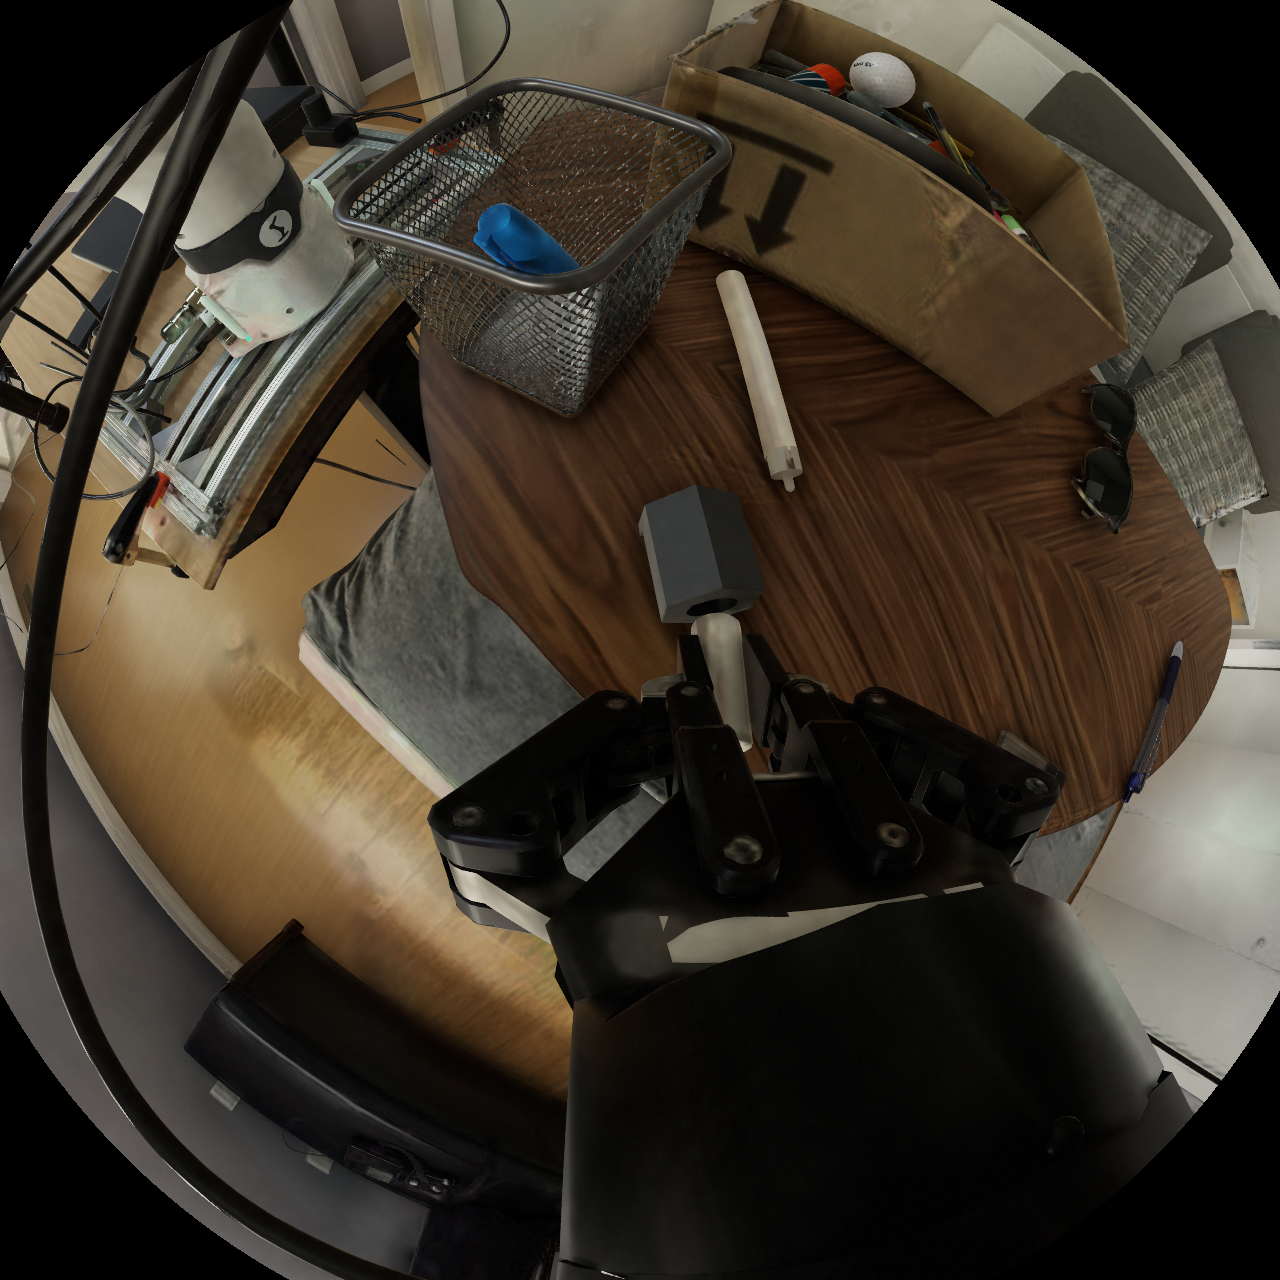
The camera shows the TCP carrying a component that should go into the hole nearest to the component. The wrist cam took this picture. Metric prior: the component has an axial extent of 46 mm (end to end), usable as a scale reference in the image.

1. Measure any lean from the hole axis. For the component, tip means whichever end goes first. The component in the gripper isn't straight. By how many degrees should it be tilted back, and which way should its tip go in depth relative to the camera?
18°, tip toward the camera
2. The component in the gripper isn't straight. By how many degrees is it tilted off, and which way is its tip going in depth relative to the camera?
18°, tip away from the camera
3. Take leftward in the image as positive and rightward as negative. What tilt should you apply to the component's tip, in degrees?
6°
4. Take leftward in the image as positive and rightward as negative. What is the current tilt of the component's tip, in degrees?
-6°
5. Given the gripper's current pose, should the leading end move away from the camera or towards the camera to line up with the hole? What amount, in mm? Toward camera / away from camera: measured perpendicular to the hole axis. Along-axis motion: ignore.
0 mm
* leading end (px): (714, 624)
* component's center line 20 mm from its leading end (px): (719, 675)
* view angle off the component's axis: 59°
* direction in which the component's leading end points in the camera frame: [-0.01, -0.87, 0.50]
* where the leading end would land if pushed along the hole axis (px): (710, 607)
